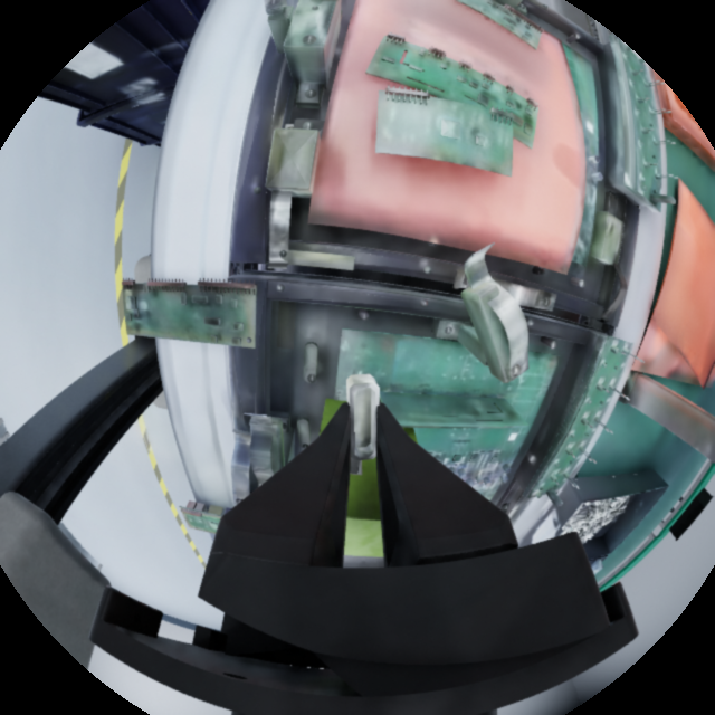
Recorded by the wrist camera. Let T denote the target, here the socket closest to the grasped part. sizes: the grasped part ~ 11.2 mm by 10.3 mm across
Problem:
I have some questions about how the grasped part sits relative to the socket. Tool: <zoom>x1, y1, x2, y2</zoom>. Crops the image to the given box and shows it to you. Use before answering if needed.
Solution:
<zoom>270, 380, 440, 550</zoom>
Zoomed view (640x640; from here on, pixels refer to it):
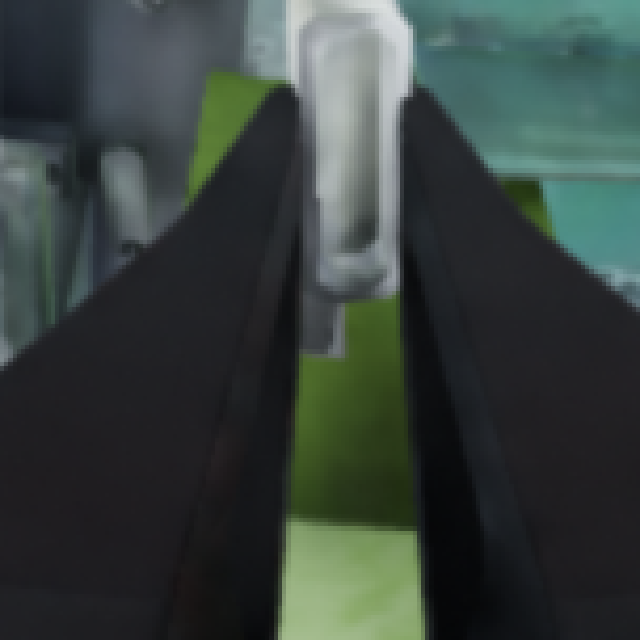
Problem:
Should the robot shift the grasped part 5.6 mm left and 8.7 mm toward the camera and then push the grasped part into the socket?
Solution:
Not yet. That move goes the wrong way. Tilt the grasped part's rear end 8° right and 4° toward the camera, pivoting on its leading end. Roll it 9° clockwise, as seen from its rear end. Move the grasped part 5.6 mm left and 8.7 mm away from the camera. Then guide it straight in.
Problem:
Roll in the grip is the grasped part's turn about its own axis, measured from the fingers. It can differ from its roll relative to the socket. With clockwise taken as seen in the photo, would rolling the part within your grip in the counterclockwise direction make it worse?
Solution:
Yes
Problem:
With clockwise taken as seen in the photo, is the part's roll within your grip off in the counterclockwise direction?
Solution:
Yes
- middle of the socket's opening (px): [293, 320]
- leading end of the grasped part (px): [347, 275]
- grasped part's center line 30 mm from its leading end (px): [346, 45]
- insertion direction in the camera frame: [-0.13, 0.91, 0.39]
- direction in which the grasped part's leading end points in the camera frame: [0.01, 0.95, 0.32]
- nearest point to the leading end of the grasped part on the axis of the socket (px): [309, 221]
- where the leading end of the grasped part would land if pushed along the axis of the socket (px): [327, 373]
